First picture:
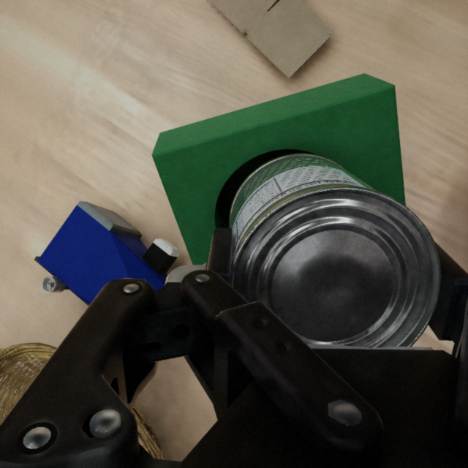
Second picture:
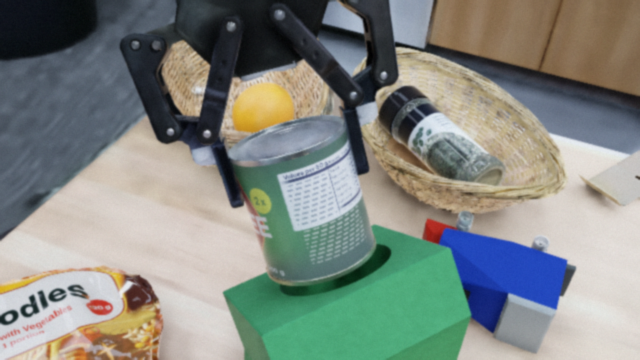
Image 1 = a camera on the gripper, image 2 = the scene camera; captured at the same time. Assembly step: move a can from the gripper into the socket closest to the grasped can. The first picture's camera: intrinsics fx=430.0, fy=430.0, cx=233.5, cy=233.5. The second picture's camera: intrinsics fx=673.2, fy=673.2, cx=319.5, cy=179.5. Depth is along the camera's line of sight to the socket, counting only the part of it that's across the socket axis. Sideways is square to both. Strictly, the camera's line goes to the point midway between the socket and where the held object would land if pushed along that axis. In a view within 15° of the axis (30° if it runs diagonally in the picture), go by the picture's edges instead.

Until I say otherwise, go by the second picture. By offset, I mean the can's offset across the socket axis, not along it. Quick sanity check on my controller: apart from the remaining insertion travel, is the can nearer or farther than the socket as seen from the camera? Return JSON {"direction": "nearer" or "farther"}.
{"direction": "nearer"}
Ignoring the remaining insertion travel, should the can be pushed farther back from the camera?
Yes.
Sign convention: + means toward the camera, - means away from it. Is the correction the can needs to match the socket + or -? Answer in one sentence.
The correction is -.
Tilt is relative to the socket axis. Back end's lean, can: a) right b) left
a
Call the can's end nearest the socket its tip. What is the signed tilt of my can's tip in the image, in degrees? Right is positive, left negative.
-2.7°
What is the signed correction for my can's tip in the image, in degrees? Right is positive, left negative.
2.7°
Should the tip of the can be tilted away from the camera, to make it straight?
No
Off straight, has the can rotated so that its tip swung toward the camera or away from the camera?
Away from the camera
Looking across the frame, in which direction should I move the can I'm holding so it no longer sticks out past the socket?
To the right.
